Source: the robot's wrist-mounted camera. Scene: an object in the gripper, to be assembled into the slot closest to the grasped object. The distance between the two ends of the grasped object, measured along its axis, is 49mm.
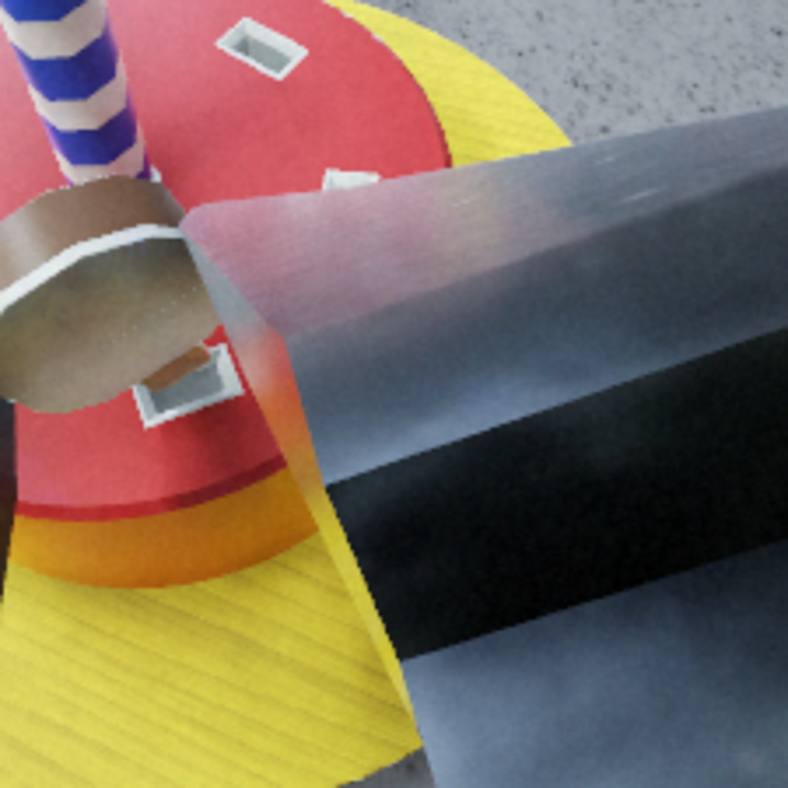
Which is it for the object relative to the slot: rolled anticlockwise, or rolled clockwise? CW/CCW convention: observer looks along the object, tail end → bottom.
Anticlockwise

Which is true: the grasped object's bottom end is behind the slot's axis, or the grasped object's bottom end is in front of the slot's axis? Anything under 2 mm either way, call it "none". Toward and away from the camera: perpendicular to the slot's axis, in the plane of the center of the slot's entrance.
none

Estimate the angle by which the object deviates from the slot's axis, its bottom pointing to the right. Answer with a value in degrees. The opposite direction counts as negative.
12

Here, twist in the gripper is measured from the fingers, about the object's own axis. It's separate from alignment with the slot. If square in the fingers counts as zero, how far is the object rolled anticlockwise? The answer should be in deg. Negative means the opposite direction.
11

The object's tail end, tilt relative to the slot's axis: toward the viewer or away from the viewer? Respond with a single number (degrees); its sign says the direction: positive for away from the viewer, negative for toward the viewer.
-9
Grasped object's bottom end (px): [185, 371]
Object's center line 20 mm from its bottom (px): [134, 332]
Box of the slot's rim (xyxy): [138, 352, 233, 418]
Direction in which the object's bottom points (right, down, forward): [0.28, 0.33, 0.90]
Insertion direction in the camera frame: [0.12, 0.53, 0.84]
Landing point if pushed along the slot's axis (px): [188, 380]
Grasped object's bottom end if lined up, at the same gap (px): [182, 376]
